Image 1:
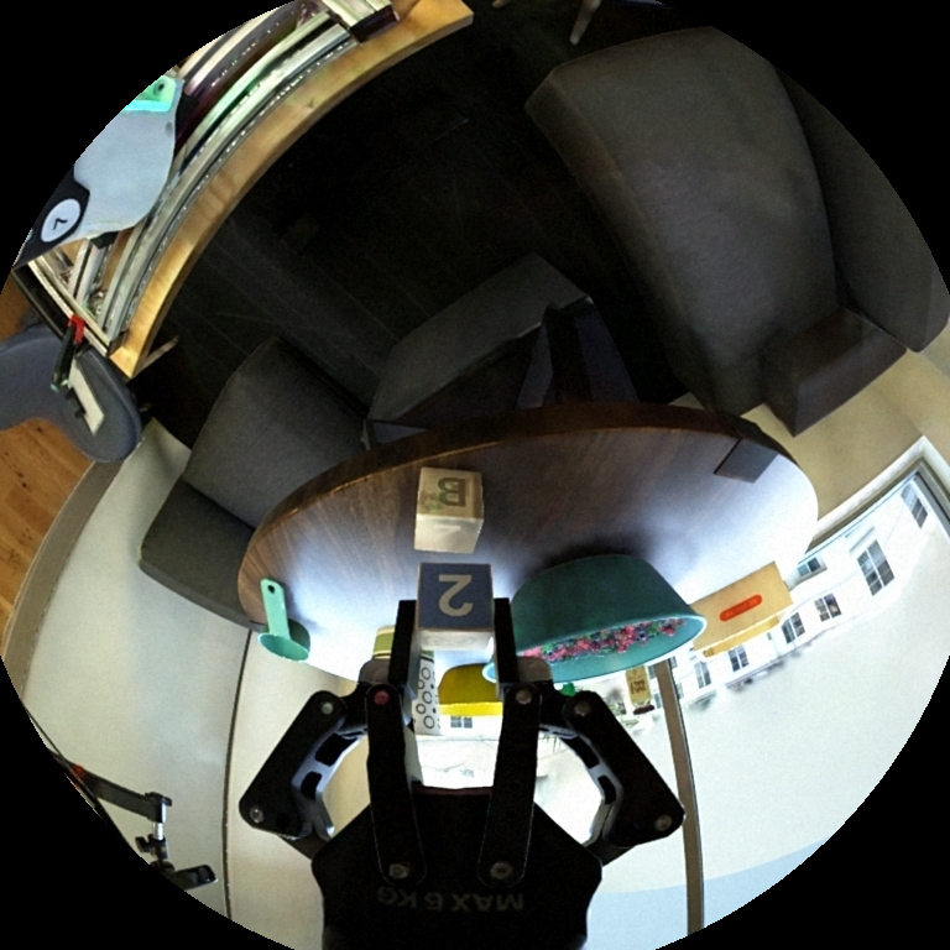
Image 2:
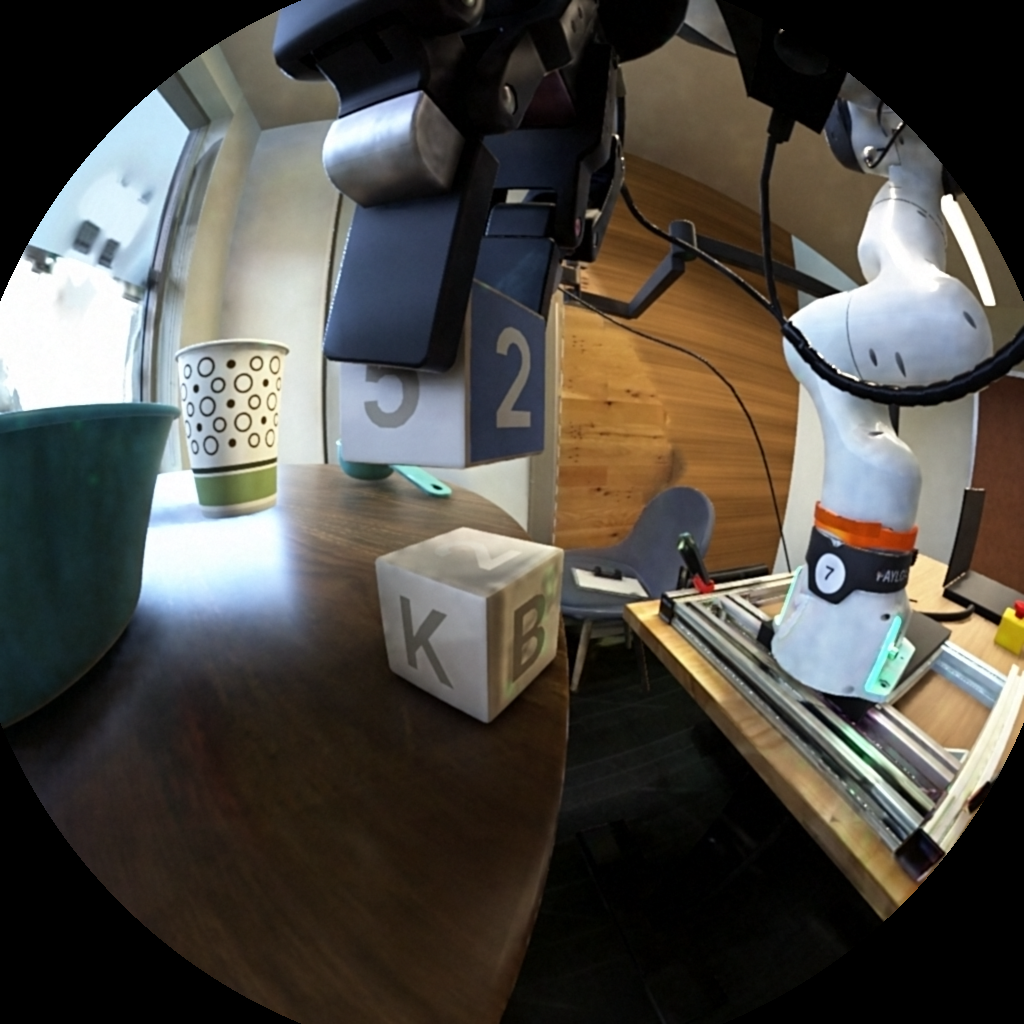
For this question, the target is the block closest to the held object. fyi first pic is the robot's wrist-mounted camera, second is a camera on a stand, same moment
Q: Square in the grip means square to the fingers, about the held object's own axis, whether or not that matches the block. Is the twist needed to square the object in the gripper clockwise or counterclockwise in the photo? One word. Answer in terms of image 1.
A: counterclockwise
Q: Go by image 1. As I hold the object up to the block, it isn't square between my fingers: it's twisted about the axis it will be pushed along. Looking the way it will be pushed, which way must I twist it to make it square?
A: Counterclockwise
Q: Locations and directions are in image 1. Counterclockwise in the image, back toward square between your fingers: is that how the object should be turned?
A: Yes
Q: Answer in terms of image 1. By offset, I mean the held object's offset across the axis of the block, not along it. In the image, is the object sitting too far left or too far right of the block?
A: Right
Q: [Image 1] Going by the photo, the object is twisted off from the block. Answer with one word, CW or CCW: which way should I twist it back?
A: CW
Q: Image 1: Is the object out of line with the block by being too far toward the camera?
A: No
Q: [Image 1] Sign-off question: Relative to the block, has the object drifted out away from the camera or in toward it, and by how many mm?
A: Out away from the camera, 3.7 mm
